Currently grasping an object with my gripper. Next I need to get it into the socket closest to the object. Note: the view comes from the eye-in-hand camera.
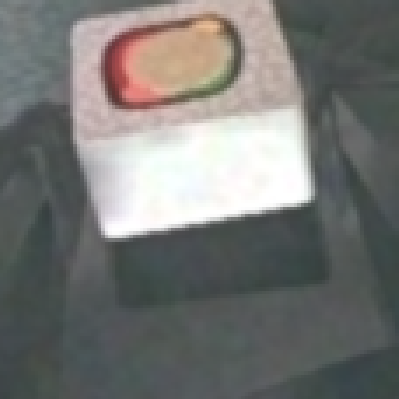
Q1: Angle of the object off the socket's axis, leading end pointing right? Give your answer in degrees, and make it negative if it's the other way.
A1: 1

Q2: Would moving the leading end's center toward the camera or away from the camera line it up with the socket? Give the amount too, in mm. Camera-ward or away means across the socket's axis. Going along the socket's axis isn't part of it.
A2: Toward, 0.8 mm

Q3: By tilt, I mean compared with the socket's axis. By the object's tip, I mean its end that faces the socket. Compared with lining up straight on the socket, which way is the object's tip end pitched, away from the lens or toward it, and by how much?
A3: Toward the lens, 14°

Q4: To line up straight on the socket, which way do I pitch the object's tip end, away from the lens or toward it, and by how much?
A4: Away from the lens, 14°

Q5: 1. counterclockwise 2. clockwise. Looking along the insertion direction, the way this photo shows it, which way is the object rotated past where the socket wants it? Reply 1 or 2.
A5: 1

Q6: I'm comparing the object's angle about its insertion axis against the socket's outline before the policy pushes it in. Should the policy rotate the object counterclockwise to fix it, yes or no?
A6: No.

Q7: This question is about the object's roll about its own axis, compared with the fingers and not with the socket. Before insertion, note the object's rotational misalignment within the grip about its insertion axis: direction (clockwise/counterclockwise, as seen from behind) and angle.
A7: Counterclockwise, 3°

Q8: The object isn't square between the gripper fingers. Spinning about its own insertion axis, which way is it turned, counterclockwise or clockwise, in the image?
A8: counterclockwise

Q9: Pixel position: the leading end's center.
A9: (197, 151)

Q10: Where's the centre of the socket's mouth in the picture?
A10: (209, 199)

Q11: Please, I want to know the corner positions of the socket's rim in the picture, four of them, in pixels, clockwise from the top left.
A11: (99, 130), (297, 101), (336, 280), (106, 313)

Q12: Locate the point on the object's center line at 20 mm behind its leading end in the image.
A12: (180, 65)

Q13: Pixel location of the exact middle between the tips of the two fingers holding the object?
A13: (187, 92)

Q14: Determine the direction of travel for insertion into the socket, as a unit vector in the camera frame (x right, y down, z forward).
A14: [0.11, 0.65, 0.75]

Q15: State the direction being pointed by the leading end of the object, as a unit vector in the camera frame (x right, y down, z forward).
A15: [0.16, 0.81, 0.57]

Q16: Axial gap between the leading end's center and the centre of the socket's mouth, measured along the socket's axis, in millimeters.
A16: 15.6 mm

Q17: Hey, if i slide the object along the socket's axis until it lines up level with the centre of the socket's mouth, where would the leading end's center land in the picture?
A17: (206, 196)

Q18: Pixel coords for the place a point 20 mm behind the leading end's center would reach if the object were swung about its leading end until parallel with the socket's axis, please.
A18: (185, 83)

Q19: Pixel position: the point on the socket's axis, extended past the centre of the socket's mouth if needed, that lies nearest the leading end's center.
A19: (200, 154)
